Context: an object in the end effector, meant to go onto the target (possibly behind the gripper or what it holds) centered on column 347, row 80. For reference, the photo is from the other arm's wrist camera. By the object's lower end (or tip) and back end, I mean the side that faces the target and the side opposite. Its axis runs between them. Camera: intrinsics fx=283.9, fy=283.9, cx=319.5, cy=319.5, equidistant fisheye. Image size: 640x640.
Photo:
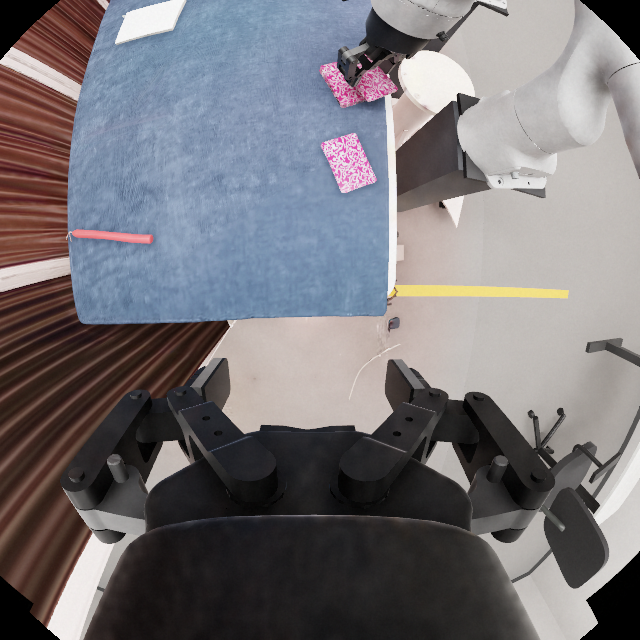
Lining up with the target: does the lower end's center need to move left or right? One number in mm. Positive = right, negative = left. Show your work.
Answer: Lower end at (366, 76), target at (347, 80)
Gap along the axis ≈ 23.7 mm
Pushed straight on, it lands at (363, 83)
Its miss has a component of 17.1 px right
Scale that way ≈ 0.62 px/mm
Offset = 17.1 / 0.62 = 27.6 mm
=> -27.6

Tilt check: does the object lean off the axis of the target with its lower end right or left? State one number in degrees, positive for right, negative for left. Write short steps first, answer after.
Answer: Lower end at (366, 76)
10 mm back along its center line: (368, 73)
If it were straight, that would be at (368, 73)
The difference has a component of 0.2 px right
At about 0.66 px/mm, that's 0.2 / 0.66 = 0.3 mm
Its back end leans asin(0.3 / 10) = 2° that way, so its lower end points left
=> -2

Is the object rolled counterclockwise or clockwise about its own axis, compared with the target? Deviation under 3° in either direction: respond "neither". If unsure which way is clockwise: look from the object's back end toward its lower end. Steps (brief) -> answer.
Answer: Across its lower end, its midline runs from (350, 58) to (383, 96)
Matched to the target, that would run from (355, 57) to (378, 98)
So it's rolled about 11° counterclockwise
=> counterclockwise

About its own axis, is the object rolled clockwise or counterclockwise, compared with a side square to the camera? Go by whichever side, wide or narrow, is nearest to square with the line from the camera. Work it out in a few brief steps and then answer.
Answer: Across its lower end, its midline runs from (350, 58) to (383, 96)
Square to the camera, that would run from (340, 66) to (392, 88)
So it's rolled about 35° clockwise
=> clockwise

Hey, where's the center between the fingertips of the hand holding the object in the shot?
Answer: (367, 75)

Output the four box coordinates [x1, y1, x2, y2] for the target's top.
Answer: [319, 58, 374, 105]

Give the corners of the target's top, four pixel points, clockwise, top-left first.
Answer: (319, 65), (352, 58), (374, 97), (341, 105)

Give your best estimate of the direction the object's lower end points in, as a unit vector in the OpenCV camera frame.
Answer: [-0.10, -0.23, 0.97]

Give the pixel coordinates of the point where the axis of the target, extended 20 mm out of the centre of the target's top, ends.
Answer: (348, 74)

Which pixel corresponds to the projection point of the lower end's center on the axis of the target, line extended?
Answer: (349, 73)
